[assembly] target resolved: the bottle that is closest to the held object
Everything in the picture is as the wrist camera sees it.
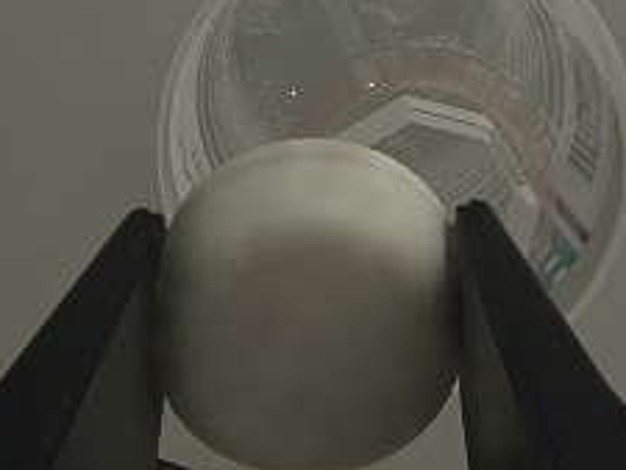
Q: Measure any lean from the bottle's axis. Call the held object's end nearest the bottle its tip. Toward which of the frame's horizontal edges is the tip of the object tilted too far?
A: Toward the top edge
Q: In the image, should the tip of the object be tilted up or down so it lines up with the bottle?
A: down
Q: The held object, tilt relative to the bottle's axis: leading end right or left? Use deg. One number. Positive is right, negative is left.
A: 0.4
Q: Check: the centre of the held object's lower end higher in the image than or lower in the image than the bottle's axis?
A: Lower
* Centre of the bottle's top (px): (426, 223)
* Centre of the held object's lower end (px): (311, 275)
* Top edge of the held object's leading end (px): (310, 137)
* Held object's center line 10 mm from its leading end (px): (309, 337)
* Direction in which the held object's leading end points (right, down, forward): [-0.06, -0.28, 0.96]
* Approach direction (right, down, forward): [-0.07, 0.01, 1.00]
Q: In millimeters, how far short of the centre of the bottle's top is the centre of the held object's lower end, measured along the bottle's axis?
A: Unclear from nearly end-on: roughly 4 to 19 mm. A side view would settle it.
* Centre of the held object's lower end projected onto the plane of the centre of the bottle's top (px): (311, 256)
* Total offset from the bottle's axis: 11.8 mm
